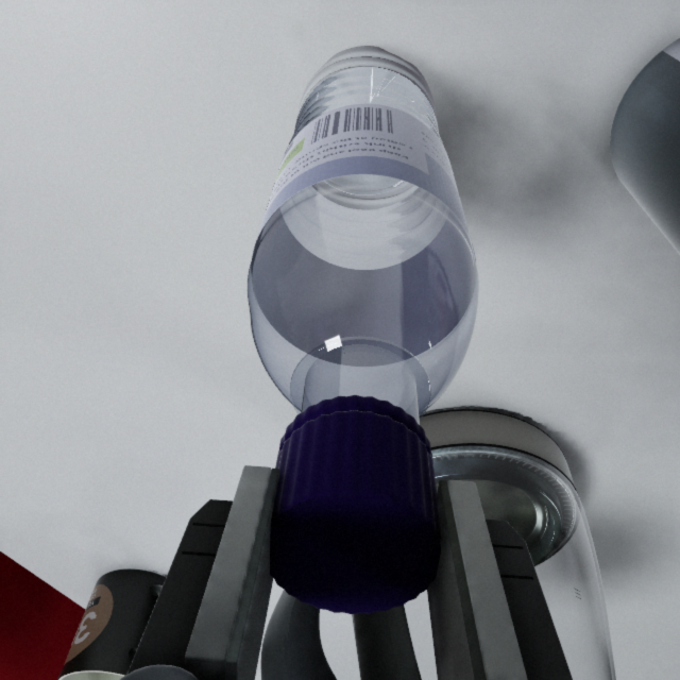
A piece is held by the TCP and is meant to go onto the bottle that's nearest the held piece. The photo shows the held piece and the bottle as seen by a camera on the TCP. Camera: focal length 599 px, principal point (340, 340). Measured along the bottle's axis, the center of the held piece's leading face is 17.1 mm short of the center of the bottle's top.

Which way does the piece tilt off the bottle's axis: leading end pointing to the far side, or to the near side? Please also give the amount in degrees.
7 degrees to the far side
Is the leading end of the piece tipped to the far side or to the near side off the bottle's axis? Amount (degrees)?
7 degrees to the far side
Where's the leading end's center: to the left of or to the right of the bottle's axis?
Left
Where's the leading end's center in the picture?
(355, 455)
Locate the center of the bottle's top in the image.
(360, 395)
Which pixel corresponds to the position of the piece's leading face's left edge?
(279, 452)
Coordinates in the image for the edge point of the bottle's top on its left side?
(288, 393)
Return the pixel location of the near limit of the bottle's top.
(361, 339)
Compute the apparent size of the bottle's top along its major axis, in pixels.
142
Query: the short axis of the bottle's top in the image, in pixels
104
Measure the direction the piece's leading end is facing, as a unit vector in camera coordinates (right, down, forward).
[0.04, -0.51, 0.86]
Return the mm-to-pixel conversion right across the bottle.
4.6
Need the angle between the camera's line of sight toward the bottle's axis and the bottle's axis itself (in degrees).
43
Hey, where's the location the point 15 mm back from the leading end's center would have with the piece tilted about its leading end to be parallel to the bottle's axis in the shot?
(353, 520)
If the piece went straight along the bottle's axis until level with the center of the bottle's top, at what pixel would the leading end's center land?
(356, 395)
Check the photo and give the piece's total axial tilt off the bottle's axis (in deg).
7
